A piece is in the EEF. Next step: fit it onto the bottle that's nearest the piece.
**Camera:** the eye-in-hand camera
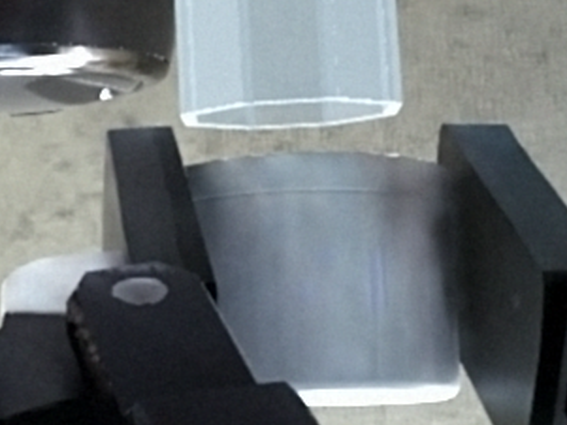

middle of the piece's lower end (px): (298, 179)
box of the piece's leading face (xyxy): [151, 149, 450, 205]
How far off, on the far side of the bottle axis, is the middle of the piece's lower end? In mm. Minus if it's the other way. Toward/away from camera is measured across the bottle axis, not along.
-13
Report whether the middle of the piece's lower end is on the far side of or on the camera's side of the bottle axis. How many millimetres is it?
13 mm to the camera's side
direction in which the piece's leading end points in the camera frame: [0.00, -0.97, 0.23]
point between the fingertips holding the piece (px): (298, 208)
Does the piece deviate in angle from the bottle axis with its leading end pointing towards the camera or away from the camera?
away
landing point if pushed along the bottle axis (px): (294, 100)
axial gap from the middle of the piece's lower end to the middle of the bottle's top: 9 mm
